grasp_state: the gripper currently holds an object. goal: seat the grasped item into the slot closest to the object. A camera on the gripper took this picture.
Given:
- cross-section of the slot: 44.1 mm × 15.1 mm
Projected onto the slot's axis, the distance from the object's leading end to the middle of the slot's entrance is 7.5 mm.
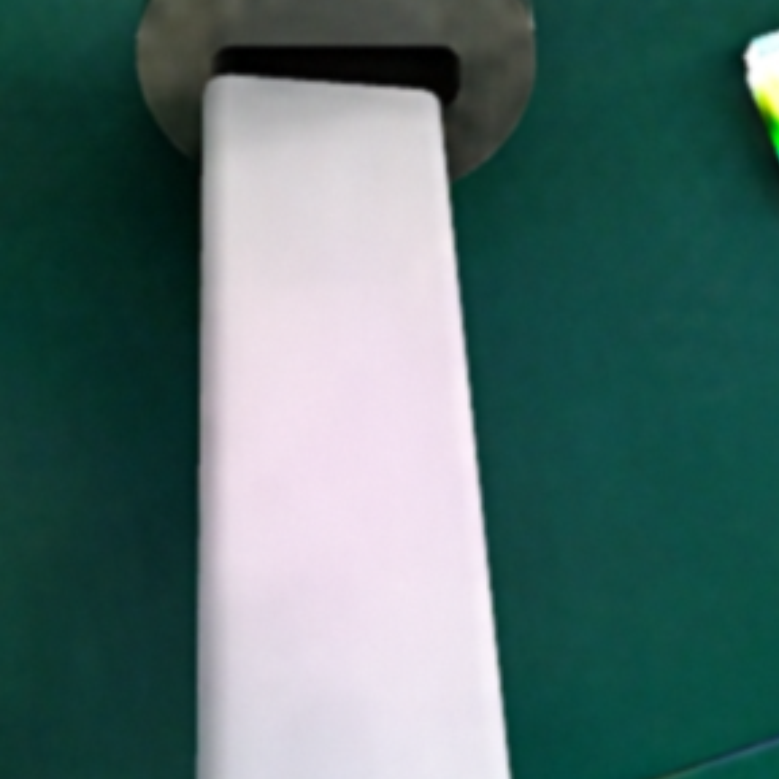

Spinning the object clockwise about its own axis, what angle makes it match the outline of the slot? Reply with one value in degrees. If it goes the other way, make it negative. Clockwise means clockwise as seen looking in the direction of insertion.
-9
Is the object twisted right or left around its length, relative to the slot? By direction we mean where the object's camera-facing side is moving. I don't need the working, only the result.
right
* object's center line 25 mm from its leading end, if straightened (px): (319, 217)
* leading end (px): (322, 107)
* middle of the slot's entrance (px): (336, 78)
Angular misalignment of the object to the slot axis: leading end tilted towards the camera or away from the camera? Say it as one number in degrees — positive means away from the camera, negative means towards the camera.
-1
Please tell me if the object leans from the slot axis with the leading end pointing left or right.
left
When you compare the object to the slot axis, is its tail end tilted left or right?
right
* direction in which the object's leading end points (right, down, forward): [-0.05, -0.87, 0.49]
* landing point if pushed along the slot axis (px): (322, 76)
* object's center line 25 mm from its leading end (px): (327, 219)
